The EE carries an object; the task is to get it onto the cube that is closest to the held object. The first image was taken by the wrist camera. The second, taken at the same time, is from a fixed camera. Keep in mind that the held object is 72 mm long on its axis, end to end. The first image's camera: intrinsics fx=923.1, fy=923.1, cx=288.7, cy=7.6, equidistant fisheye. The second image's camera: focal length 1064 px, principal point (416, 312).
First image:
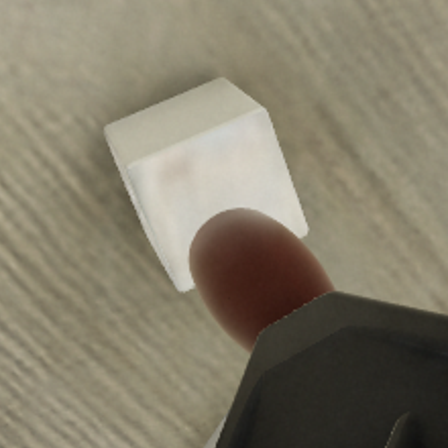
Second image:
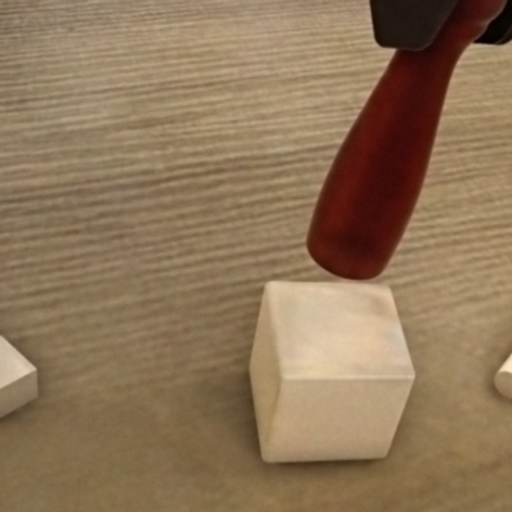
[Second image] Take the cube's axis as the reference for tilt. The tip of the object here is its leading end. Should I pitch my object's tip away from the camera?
Yes.

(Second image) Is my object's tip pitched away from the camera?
No.

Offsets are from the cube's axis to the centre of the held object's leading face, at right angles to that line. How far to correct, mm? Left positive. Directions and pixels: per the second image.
-2.4 mm

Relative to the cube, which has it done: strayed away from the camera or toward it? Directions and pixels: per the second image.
away

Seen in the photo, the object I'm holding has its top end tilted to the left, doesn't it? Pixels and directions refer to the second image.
No

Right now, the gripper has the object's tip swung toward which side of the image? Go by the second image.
Left

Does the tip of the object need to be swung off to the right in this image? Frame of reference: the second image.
Yes.
